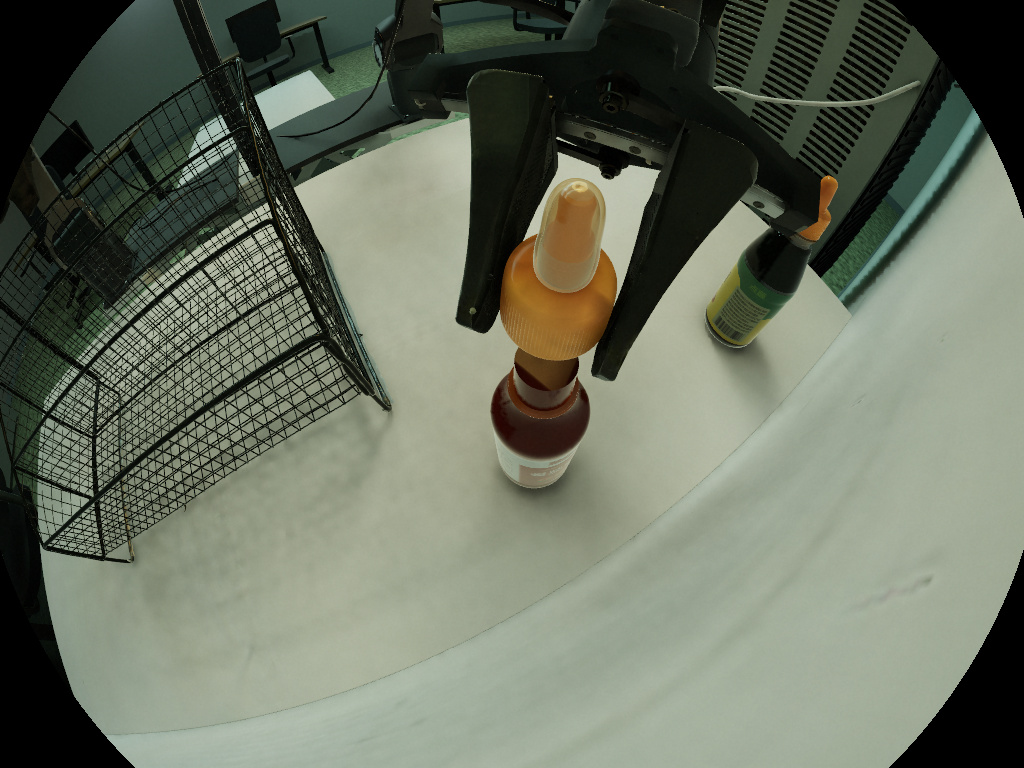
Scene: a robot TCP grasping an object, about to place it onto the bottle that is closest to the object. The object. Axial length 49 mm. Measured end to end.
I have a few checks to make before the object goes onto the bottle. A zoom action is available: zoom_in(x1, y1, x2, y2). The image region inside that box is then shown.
zoom_in(360, 80, 700, 420)
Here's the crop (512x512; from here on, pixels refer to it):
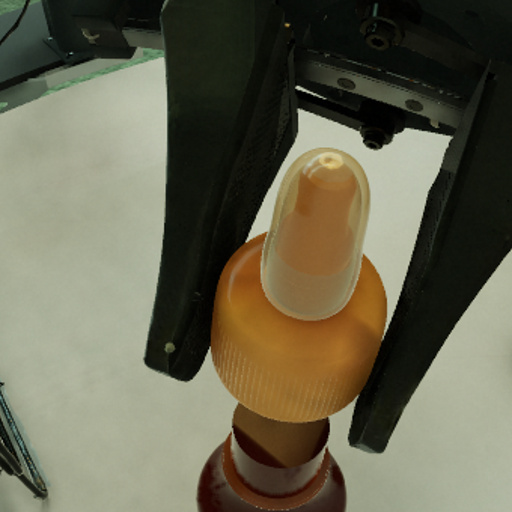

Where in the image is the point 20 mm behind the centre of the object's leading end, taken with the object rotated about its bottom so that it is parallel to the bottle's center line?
(301, 277)

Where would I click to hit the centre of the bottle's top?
(281, 423)

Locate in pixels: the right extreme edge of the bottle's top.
(330, 431)

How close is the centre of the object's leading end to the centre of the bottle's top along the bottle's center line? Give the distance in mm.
32.5 mm

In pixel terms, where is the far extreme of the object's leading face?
(302, 280)

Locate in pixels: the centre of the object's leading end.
(292, 346)

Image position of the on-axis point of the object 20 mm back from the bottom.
(305, 293)

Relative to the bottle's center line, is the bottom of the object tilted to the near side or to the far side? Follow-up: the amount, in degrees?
9 degrees to the far side

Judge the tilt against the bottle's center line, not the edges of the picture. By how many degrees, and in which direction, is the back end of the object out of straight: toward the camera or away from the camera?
9°, toward the camera

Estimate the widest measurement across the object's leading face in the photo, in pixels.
162

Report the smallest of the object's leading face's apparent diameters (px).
142

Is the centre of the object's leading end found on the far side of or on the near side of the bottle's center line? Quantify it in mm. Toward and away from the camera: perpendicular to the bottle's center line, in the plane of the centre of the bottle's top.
0.1 mm to the near side

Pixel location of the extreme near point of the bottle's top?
(274, 468)

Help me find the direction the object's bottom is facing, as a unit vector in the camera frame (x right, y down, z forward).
[0.00, 0.27, 0.96]

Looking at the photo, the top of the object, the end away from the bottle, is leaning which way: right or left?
right

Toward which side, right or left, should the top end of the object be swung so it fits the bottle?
left

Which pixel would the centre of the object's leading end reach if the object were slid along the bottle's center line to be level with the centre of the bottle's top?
(281, 423)

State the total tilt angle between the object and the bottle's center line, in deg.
10
